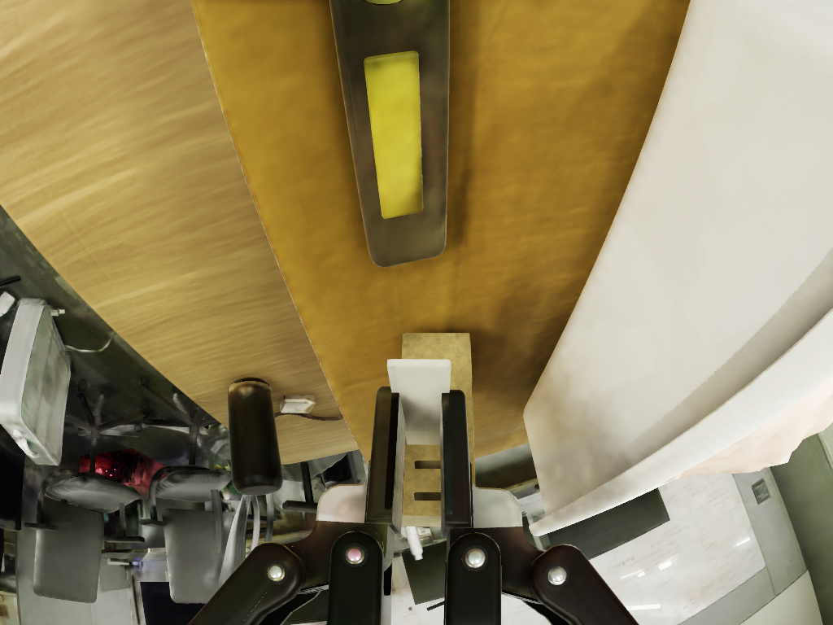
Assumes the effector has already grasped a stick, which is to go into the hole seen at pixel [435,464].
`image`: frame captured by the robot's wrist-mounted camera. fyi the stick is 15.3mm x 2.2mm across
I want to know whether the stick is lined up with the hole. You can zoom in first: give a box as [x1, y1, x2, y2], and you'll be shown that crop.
[340, 360, 490, 510]
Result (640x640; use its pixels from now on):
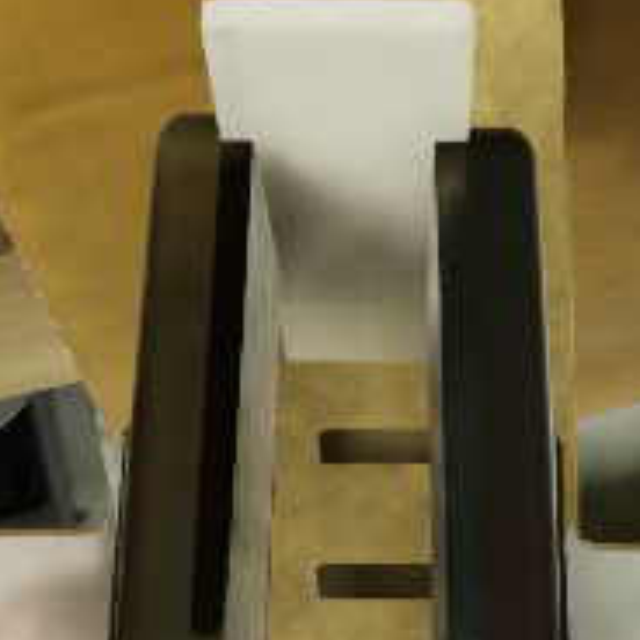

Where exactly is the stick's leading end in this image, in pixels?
[359, 354]

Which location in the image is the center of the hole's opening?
[407, 446]

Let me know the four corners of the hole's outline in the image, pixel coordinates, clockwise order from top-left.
[317, 428], [496, 429], [496, 464], [317, 463]

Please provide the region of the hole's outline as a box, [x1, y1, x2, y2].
[317, 428, 496, 464]

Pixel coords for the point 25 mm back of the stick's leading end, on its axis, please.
[353, 233]

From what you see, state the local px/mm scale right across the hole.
10.9

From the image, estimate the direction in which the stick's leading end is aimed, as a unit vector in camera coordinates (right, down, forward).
[0.03, 0.61, 0.80]

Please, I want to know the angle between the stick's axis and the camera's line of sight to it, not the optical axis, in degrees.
20.0

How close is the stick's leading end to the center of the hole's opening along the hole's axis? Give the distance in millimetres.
Unclear from nearly end-on: probably 18 to 36 mm. A side view would help.

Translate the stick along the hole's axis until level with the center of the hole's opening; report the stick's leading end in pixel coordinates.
[362, 421]

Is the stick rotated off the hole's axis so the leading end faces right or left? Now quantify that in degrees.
0.3° right

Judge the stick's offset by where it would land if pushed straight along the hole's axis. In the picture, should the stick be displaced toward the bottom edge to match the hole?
Yes

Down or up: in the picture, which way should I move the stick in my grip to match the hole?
down

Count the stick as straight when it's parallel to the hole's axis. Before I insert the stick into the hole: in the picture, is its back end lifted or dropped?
Lifted

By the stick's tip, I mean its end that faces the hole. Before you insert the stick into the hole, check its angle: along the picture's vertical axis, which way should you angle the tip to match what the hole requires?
Up

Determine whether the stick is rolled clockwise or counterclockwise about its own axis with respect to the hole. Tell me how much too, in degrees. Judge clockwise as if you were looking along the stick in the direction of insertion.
0.4° clockwise
